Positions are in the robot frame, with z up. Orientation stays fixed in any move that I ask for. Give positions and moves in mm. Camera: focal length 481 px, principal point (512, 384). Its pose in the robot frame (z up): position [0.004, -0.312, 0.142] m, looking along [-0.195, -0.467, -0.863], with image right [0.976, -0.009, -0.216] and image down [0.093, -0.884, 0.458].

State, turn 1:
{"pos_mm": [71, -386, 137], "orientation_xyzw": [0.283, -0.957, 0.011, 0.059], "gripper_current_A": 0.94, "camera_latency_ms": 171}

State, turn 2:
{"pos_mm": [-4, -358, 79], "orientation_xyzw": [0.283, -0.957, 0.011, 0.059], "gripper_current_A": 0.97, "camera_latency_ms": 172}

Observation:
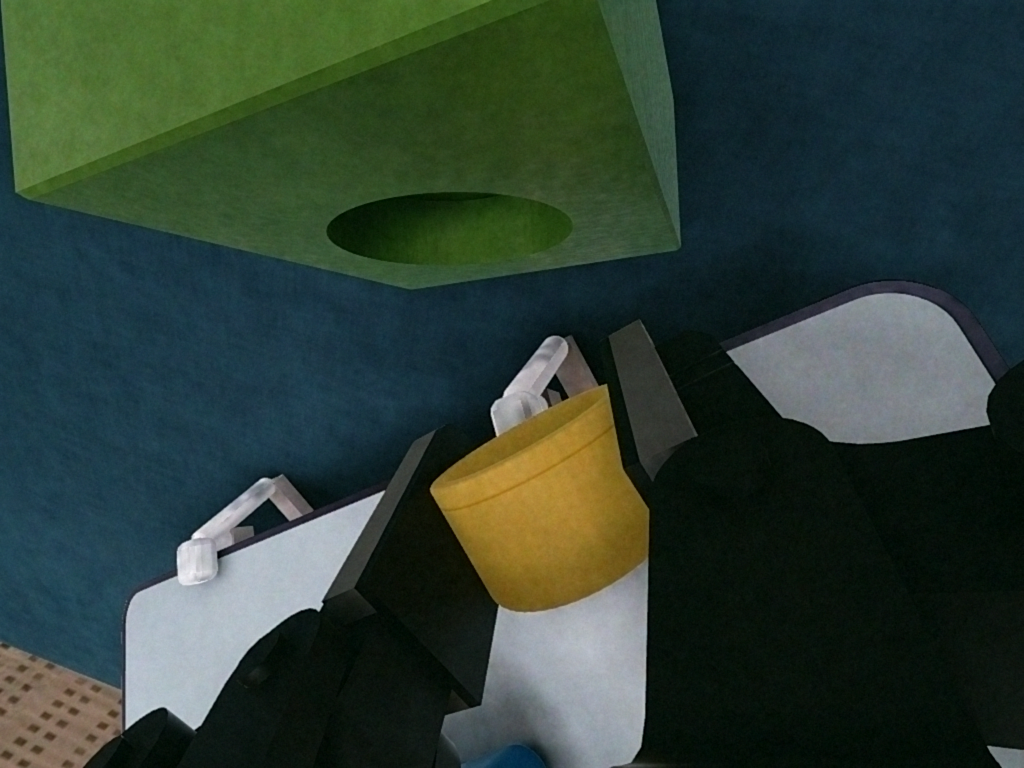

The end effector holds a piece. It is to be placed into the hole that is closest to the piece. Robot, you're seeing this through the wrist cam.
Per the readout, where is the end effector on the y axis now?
-358 mm
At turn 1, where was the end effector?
[71, -386, 137]
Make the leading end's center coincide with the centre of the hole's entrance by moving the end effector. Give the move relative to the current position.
[-12, 25, -9]
